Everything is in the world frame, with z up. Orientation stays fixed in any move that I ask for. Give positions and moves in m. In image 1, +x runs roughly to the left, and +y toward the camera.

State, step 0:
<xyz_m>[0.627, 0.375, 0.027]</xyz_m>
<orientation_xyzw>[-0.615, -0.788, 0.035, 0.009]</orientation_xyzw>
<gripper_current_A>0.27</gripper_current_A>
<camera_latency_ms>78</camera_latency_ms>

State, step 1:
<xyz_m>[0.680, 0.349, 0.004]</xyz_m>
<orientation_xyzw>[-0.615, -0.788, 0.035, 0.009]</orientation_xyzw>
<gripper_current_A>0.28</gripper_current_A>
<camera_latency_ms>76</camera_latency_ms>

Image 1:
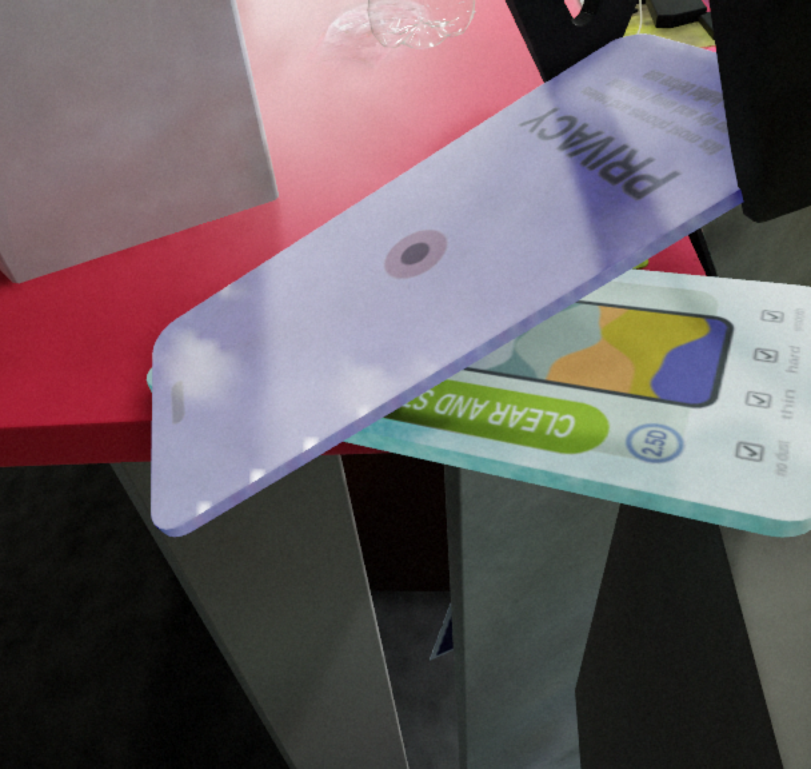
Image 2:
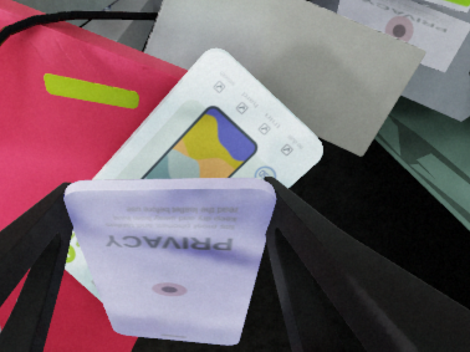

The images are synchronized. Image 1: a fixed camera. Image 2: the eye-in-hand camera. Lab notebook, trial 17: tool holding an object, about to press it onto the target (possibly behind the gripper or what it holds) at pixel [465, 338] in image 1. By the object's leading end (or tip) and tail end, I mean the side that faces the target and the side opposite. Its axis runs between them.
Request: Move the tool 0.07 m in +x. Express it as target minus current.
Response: [0.070, 0.000, 0.000]

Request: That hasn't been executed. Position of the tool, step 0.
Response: [0.627, 0.375, 0.027]

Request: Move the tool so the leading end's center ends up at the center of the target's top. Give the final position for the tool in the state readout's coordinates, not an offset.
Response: [0.670, 0.343, -0.024]
